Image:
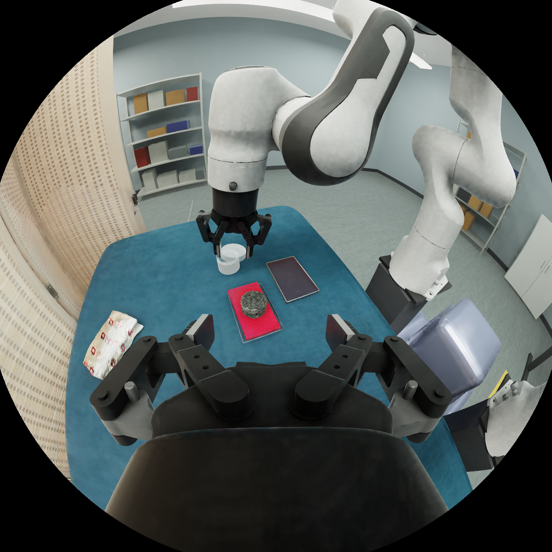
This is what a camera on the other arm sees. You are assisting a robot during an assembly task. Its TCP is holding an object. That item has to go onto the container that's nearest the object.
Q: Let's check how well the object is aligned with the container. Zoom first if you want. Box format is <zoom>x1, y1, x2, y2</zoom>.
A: <zoom>190, 210, 290, 310</zoom>
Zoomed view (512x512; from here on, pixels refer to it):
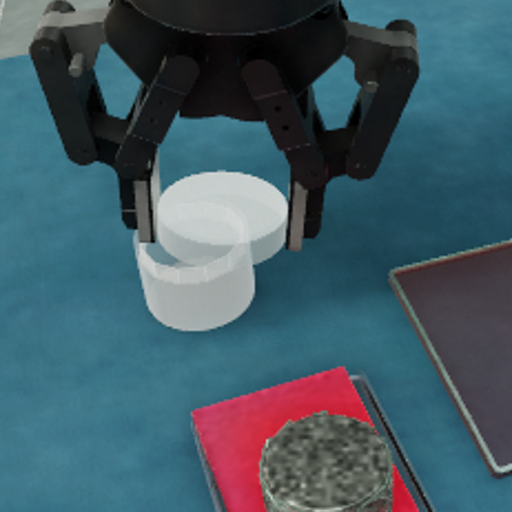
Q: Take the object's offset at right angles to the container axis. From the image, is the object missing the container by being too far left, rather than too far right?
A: No
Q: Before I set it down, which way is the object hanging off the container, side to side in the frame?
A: Right
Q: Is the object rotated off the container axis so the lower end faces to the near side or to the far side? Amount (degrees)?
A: near side, 3 deg
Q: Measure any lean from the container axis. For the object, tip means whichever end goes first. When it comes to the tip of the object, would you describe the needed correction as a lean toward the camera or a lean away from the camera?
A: Away
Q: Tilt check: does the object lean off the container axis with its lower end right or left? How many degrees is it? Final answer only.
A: left, 7 deg
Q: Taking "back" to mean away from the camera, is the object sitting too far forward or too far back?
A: too far forward
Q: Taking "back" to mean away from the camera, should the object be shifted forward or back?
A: back
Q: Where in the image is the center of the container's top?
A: (191, 234)
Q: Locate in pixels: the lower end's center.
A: (222, 230)
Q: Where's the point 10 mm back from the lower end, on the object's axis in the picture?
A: (222, 210)
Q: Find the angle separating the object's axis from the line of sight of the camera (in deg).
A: 55 deg
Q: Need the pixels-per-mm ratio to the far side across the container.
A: 1.4
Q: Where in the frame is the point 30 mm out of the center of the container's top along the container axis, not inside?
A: (182, 180)
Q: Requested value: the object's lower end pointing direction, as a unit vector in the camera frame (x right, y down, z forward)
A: [-0.14, 0.75, 0.64]
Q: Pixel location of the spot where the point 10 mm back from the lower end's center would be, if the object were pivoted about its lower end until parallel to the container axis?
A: (219, 211)
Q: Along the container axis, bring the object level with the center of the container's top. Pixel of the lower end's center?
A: (226, 260)
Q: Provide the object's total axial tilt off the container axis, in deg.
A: 8 deg
